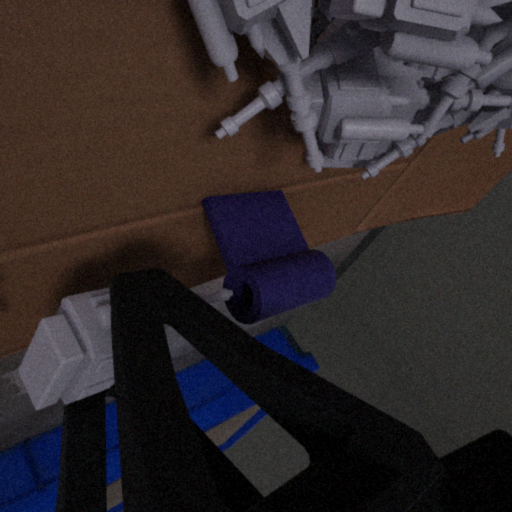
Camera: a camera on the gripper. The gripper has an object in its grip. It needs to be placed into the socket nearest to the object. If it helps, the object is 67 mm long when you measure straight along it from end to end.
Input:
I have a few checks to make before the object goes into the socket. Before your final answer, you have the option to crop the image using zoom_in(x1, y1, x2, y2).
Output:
zoom_in(180, 230, 280, 330)
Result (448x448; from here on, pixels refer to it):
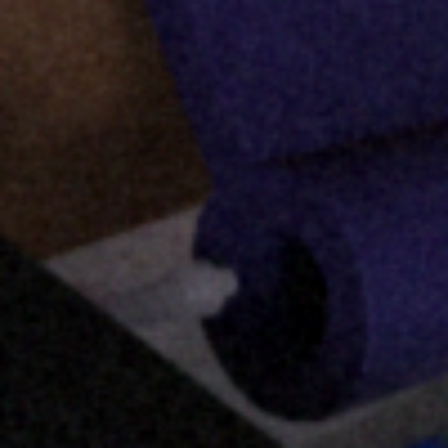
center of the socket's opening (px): (275, 294)
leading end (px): (226, 281)
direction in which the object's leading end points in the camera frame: [0.66, -0.14, 0.74]
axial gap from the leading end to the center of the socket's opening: 2.0 mm
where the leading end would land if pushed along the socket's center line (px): (246, 275)
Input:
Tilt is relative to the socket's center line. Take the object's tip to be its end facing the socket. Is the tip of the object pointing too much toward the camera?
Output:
No
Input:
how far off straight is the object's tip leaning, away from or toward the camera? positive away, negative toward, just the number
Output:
+5°
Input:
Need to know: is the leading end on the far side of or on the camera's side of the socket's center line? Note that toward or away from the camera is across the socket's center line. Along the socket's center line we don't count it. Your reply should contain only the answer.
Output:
far side
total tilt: 5°
